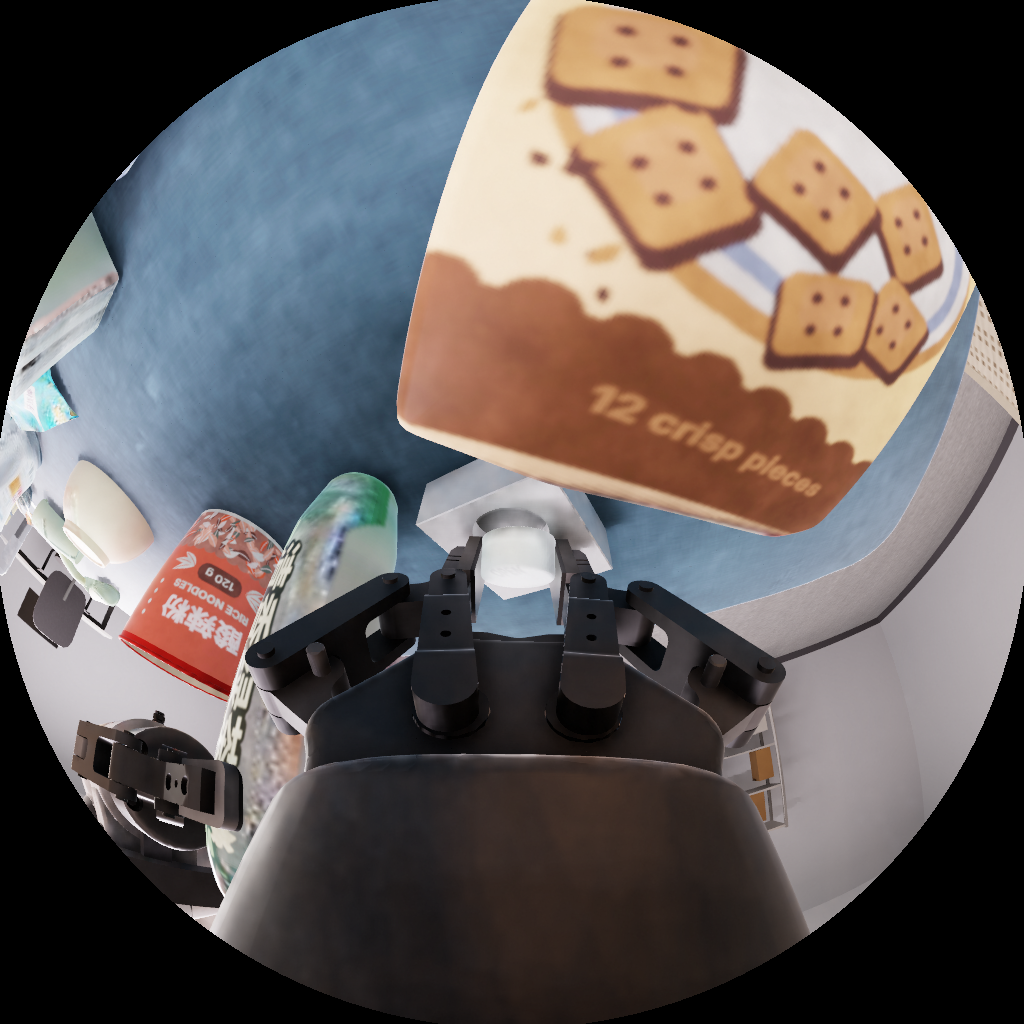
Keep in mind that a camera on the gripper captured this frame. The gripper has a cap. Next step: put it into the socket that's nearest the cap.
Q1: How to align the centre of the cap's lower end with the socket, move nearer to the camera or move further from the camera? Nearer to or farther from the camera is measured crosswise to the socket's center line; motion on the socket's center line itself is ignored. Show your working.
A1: Leading end at (518, 541), socket at (510, 534)
Gap along the axis ≈ 6.3 mm
Pushed straight in, it lands at (518, 529)
Its miss has a component of 4.4 px nearer to the camera
Scale that way ≈ 1.48 px/mm
Offset = 4.4 / 1.48 = 3.0 mm
Final answer: further
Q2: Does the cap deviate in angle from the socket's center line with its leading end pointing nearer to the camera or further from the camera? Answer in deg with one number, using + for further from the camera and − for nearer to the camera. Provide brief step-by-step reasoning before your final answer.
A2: If it were straight, the cap would be seen about 52° from end-on
It's seen about 68° from end-on
Its rear end leans 68 - 52 = 16° further from the camera, so its leading end points nearer to the camera
Final answer: -16
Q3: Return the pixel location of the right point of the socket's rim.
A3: (549, 534)
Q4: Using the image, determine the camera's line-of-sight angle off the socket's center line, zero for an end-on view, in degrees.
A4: 51°
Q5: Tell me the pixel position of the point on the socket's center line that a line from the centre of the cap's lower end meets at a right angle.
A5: (510, 545)
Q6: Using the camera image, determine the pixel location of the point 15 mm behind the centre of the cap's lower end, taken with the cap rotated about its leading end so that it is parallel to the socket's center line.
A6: (518, 571)
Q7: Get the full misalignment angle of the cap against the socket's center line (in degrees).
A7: 16°
